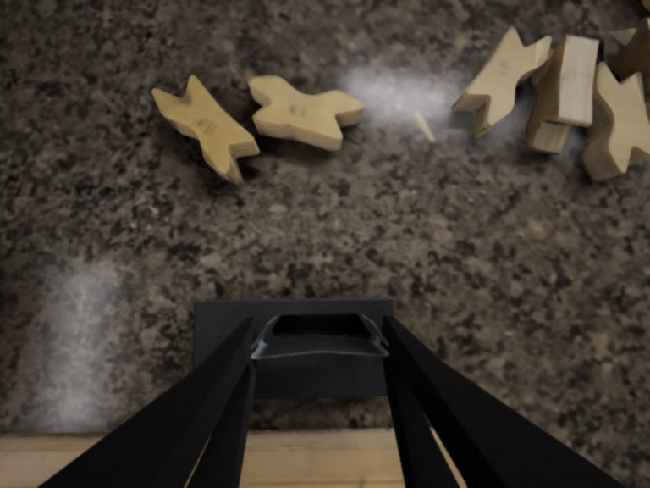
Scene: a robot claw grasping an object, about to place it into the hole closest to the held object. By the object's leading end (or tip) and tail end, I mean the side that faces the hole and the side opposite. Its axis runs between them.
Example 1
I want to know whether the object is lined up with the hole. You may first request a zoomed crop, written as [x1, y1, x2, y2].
[180, 220, 380, 420]
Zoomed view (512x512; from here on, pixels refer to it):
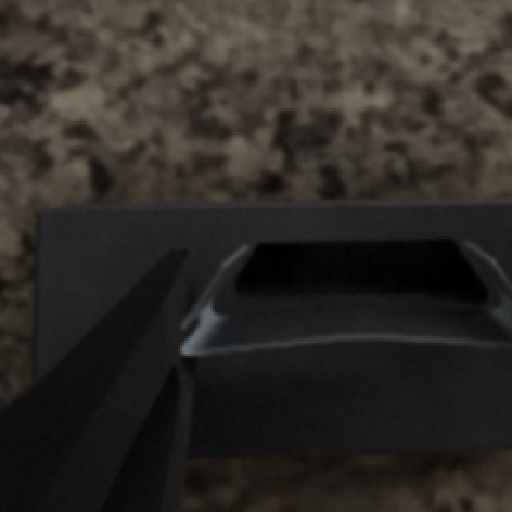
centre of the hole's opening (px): (356, 275)
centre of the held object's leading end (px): (357, 279)
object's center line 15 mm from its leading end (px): (358, 296)
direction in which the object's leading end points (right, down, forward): [-0.03, 0.12, 0.99]
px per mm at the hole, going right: 5.6
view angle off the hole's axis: 9°
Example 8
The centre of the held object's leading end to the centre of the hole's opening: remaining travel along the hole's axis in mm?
Can't tell exactly from nearly end-on: roughly 12 to 28 mm. A side view would settle it.
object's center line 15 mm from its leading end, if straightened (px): (358, 299)
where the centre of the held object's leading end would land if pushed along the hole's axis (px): (355, 260)
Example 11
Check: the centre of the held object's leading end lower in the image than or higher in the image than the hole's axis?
higher
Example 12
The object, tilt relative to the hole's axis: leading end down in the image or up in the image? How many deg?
1° down
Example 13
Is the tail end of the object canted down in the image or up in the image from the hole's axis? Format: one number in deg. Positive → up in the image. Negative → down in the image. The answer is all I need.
1
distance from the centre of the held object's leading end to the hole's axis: 3 mm
